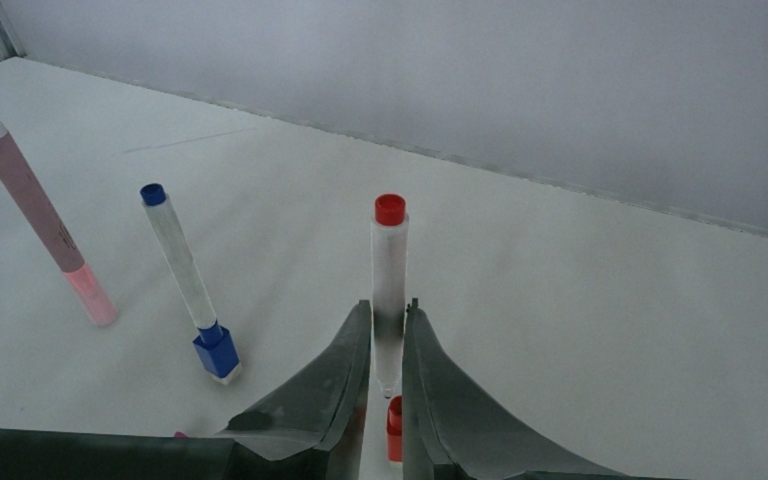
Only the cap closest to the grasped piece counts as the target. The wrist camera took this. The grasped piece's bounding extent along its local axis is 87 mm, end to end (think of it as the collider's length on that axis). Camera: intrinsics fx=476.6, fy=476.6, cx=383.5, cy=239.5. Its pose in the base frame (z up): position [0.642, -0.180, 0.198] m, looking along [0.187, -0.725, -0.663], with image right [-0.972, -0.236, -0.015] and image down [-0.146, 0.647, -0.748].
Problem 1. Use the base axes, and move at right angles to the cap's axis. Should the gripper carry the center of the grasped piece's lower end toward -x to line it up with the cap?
yes

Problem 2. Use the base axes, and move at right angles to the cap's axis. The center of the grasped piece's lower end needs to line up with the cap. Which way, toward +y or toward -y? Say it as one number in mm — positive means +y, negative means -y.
-3.2

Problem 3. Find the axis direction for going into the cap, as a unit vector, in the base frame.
[0.00, 0.00, -1.00]

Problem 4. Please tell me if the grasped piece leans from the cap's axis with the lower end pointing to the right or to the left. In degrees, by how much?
left, 0.9°

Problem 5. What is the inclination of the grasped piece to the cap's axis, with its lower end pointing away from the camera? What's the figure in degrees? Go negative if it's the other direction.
-0.5

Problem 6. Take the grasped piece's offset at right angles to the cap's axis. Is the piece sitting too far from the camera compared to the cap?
No

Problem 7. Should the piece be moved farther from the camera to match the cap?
Yes

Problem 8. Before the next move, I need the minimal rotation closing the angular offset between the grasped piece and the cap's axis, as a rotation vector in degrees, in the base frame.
[-1, 1, 0]

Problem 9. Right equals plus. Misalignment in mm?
-5.0 mm

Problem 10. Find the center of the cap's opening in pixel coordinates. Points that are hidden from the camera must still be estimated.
[401, 405]

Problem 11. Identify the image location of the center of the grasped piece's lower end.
[387, 396]

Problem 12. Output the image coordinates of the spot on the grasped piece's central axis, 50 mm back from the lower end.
[388, 303]

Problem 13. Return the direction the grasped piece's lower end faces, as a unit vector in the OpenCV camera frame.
[0.00, 0.75, 0.66]

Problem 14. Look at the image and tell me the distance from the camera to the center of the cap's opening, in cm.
19.0 cm

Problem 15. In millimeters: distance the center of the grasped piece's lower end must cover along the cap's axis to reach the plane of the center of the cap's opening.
10.1 mm

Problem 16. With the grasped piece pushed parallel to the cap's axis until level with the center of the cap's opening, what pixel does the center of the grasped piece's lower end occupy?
[388, 410]

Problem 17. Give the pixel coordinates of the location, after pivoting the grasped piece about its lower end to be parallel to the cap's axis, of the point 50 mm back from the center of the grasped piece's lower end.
[386, 304]
